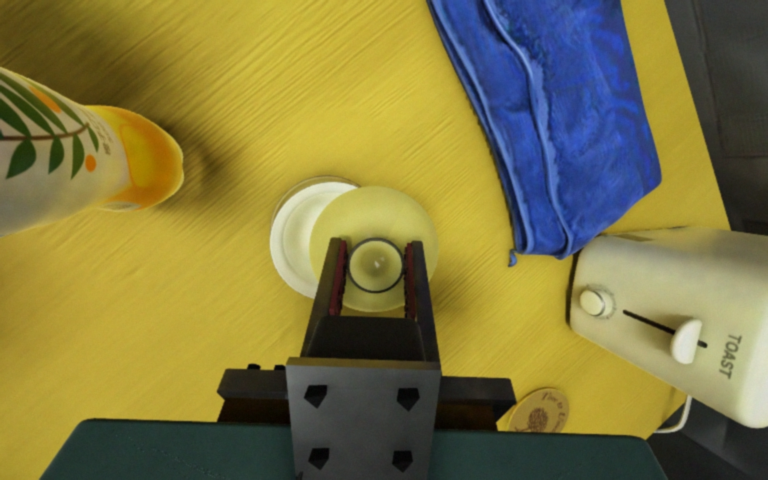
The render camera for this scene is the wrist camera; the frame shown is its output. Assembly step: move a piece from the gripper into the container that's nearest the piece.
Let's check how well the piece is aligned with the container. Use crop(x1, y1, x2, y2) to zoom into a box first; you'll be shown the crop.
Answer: crop(180, 100, 490, 410)
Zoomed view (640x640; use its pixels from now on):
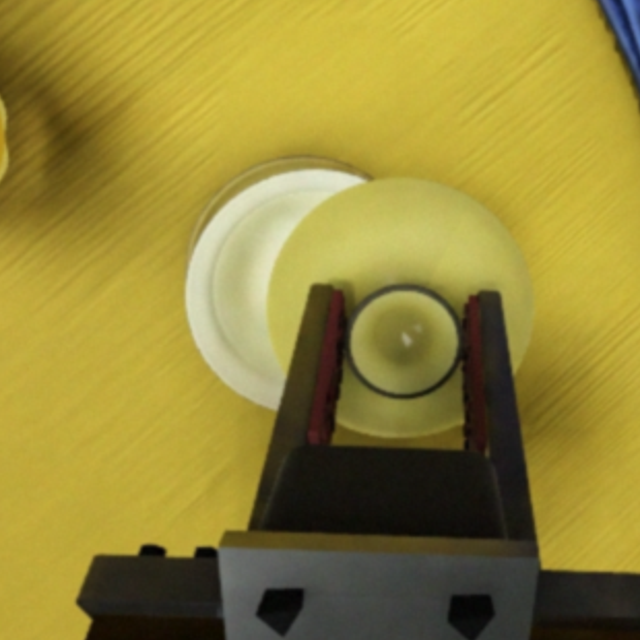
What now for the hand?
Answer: Swing the piece's tail end 12 degrees right, pivoting on its leading end. Shift the piece 18.1 mm left and 6.4 mm toward the bottom of the picture. Then push it straight in.
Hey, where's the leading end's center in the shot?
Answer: (401, 312)
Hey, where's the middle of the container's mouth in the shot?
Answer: (319, 296)
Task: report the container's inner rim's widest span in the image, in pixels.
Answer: 245
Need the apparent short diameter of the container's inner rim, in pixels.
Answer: 234
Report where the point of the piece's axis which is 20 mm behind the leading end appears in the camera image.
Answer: (403, 330)
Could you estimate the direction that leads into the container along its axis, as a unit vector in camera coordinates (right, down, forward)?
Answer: [-0.25, -0.21, 0.94]
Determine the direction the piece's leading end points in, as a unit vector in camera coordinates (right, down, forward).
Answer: [-0.05, -0.20, 0.98]
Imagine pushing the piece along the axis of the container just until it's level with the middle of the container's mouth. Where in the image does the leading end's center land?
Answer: (369, 276)
